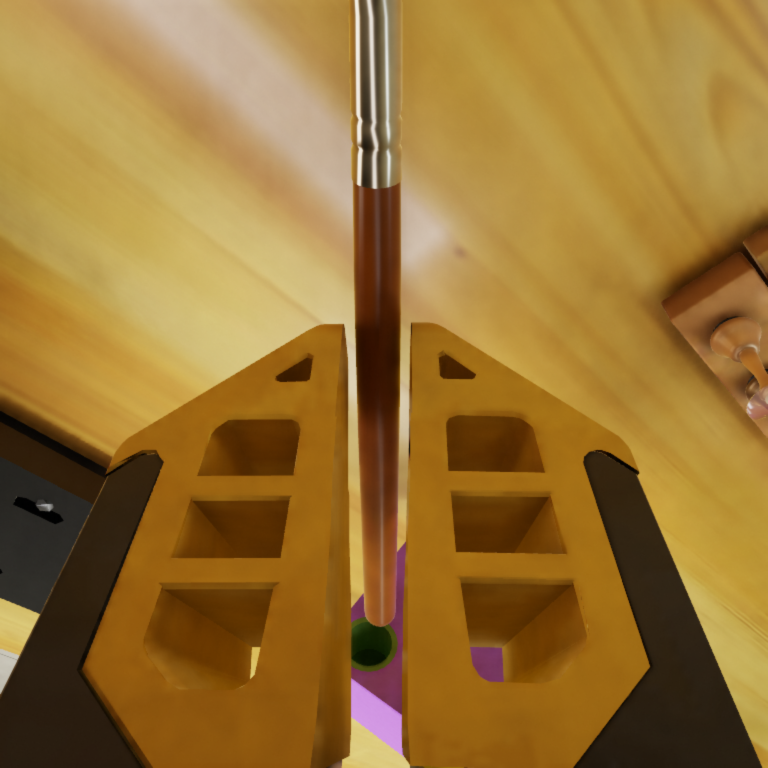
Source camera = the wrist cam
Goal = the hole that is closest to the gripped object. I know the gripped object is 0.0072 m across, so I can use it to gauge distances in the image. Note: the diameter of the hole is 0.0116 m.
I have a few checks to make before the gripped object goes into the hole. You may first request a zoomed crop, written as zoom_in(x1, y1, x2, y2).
zoom_in(270, 560, 440, 730)
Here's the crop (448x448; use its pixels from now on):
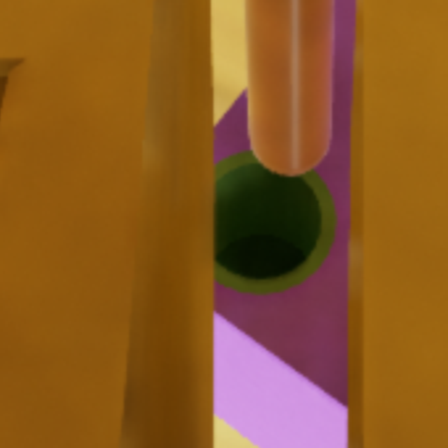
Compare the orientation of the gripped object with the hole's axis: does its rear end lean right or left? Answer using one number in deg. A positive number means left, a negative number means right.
+1
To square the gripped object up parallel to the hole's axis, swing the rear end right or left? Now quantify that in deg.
right, 1 deg
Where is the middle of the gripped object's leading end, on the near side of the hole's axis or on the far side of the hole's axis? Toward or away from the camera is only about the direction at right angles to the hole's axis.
near side
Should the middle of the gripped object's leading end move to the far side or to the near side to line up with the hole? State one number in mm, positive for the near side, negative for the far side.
-1.6
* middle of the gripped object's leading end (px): (290, 147)
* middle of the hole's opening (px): (260, 219)
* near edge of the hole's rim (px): (259, 279)
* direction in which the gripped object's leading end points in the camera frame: [0.00, 0.75, 0.67]
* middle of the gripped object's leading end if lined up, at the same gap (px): (260, 130)
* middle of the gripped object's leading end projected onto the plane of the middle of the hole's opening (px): (288, 236)
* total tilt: 1 deg
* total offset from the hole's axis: 3.1 mm
